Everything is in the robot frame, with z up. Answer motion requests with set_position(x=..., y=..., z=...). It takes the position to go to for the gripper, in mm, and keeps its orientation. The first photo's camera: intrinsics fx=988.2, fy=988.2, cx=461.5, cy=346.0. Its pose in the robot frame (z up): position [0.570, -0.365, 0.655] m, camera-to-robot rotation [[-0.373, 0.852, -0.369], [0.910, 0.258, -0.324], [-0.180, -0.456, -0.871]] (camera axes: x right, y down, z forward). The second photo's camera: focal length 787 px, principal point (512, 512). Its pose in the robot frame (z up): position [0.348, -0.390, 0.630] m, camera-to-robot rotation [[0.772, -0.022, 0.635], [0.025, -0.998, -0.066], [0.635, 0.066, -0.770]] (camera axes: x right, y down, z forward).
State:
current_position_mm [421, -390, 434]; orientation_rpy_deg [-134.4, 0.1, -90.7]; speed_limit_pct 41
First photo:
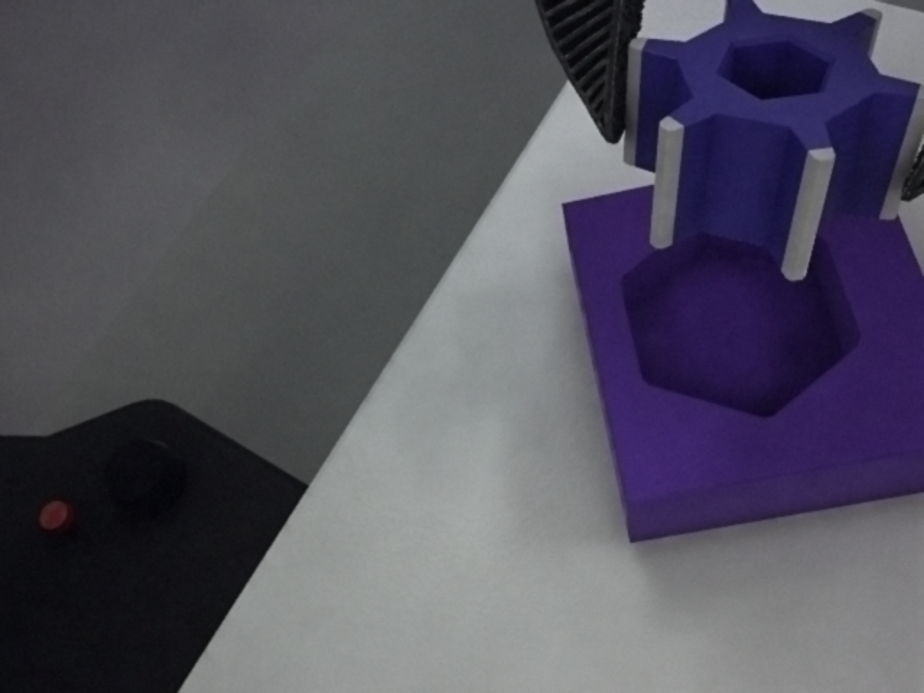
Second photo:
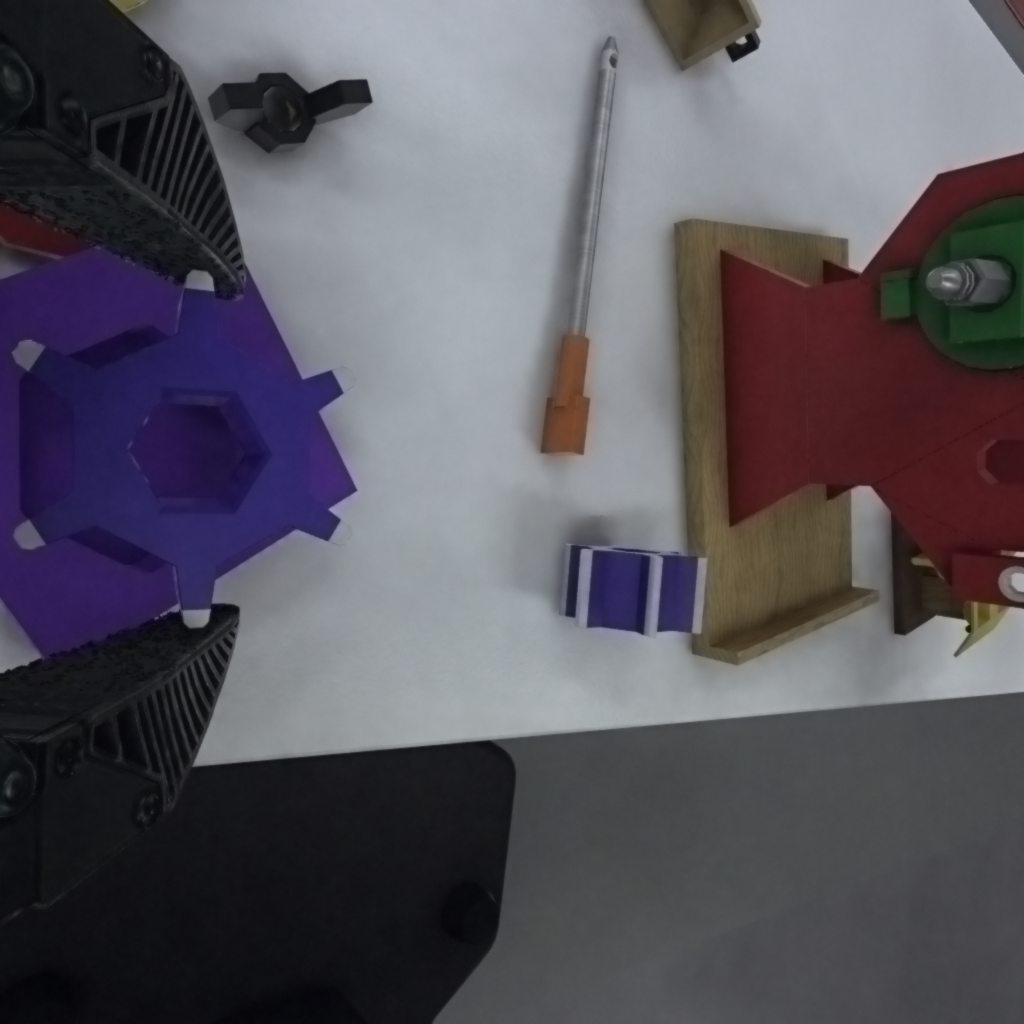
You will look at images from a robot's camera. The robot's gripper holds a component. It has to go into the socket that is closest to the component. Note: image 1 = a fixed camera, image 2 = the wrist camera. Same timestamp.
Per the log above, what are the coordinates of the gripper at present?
[421, -390, 434]
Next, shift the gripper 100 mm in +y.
set_position(x=421, y=-290, z=434)
